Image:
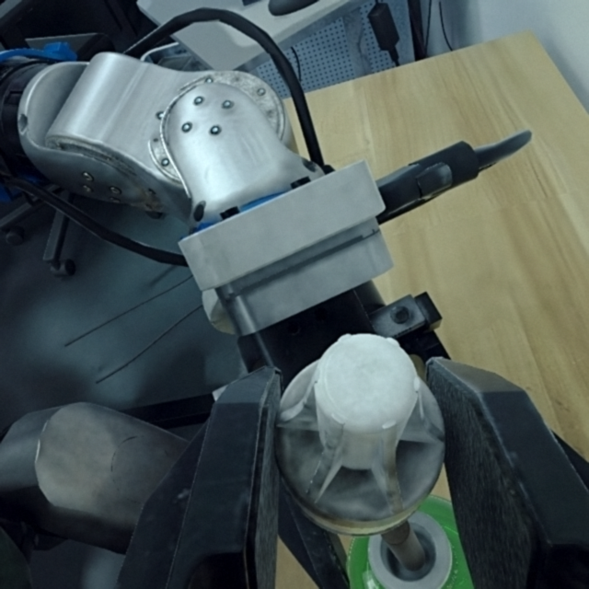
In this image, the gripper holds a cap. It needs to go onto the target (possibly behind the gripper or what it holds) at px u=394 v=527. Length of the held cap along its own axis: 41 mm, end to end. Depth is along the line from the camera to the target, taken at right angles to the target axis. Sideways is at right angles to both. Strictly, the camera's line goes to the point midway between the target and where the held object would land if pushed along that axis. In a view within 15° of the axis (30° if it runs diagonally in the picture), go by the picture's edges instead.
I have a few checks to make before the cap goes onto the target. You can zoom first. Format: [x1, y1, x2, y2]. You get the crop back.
[220, 289, 520, 589]
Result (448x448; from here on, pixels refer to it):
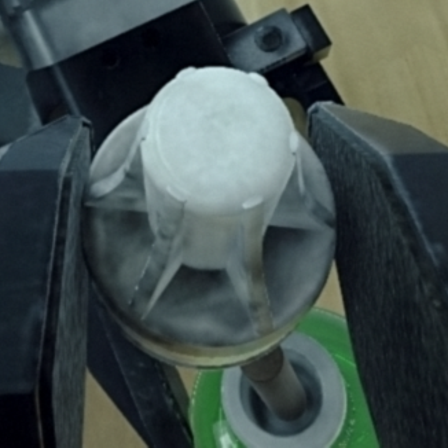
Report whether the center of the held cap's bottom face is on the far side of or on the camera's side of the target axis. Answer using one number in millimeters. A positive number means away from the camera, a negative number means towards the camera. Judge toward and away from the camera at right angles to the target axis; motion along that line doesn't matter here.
+4.8
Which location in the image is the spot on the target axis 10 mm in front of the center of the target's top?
(249, 338)
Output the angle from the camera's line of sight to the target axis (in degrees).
15.7°
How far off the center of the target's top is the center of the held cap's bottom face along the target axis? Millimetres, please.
34.3 mm
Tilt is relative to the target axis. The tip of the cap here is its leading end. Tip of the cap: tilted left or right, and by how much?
Left by 7.3°
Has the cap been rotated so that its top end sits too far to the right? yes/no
yes
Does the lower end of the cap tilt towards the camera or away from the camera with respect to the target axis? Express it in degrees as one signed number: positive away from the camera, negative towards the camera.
+14.7
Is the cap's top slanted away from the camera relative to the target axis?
no
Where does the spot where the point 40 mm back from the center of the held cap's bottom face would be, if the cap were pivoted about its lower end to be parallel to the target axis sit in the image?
(103, 68)
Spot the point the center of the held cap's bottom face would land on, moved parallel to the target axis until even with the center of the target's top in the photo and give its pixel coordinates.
(247, 325)
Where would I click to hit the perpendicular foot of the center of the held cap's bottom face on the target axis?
(216, 281)
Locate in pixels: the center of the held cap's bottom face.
(201, 244)
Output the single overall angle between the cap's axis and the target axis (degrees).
16.3°
